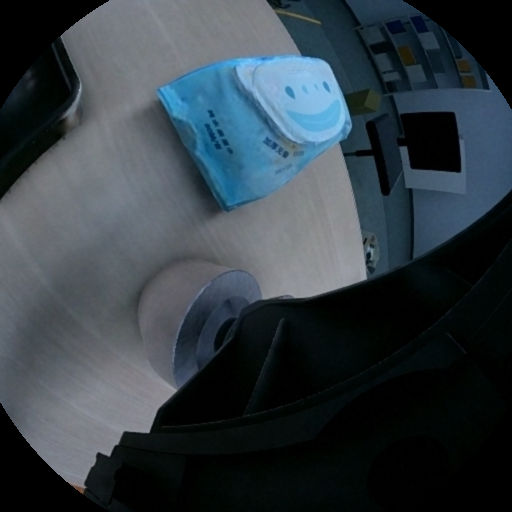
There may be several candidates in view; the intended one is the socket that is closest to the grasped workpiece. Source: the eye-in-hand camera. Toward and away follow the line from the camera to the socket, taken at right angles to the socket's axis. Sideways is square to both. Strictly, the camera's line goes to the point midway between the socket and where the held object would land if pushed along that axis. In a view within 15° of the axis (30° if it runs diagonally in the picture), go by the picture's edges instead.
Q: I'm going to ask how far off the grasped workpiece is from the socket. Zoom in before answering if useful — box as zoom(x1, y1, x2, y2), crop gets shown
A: zoom(100, 240, 300, 440)
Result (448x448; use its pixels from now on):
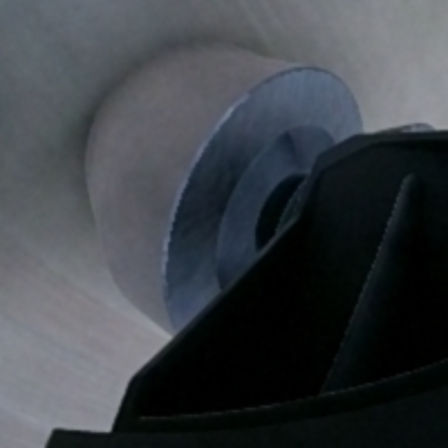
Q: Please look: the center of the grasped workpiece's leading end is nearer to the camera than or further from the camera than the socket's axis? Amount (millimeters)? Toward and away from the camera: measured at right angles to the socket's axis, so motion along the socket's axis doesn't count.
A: Nearer, 5 mm
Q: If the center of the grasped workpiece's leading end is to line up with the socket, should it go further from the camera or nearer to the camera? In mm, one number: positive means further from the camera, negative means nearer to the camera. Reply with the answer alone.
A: +5
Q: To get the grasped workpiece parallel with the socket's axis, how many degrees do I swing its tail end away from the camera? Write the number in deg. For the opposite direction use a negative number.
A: +5
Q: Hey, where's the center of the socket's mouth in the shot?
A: (290, 224)
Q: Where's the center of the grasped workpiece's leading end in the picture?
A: (295, 223)
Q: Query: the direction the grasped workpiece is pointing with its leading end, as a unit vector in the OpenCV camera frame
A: [-0.82, -0.08, 0.57]
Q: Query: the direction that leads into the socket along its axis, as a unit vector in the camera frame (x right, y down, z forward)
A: [-0.86, -0.12, 0.49]
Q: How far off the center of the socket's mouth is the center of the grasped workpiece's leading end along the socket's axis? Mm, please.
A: 5 mm
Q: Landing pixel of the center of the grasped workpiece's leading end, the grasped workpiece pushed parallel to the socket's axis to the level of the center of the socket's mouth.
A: (283, 218)
